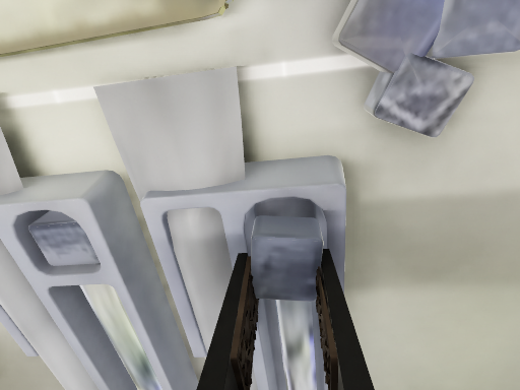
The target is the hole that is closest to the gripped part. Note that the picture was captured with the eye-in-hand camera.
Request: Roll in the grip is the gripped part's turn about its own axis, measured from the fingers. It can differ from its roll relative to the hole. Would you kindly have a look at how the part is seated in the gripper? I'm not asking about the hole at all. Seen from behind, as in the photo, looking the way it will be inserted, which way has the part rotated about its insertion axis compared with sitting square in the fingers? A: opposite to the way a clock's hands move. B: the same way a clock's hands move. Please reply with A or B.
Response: B

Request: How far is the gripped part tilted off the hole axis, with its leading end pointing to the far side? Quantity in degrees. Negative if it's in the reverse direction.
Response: 3

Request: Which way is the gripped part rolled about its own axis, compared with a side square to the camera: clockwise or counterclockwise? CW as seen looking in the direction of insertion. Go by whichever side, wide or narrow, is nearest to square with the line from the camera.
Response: Clockwise

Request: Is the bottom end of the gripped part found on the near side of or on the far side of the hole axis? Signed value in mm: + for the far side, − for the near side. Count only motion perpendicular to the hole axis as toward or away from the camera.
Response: 0.2

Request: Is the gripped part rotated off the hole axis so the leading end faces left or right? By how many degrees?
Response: 0°

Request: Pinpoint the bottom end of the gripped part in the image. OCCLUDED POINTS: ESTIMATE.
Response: (285, 245)

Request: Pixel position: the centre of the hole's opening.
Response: (286, 239)

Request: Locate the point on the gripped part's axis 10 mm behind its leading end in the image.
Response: (285, 259)

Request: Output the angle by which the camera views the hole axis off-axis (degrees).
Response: 36

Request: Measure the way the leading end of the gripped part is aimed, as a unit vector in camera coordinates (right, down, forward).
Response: [0.07, -0.41, 0.91]

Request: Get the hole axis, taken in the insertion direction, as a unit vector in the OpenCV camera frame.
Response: [0.07, -0.46, 0.89]

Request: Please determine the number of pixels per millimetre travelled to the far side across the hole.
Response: 1.8

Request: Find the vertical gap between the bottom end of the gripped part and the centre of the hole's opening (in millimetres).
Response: 4.5

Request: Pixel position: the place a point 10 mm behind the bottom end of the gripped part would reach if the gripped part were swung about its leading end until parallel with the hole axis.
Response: (285, 260)

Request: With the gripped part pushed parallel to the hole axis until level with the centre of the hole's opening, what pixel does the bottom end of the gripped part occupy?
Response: (284, 239)

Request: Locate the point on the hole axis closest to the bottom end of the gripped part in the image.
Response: (286, 245)
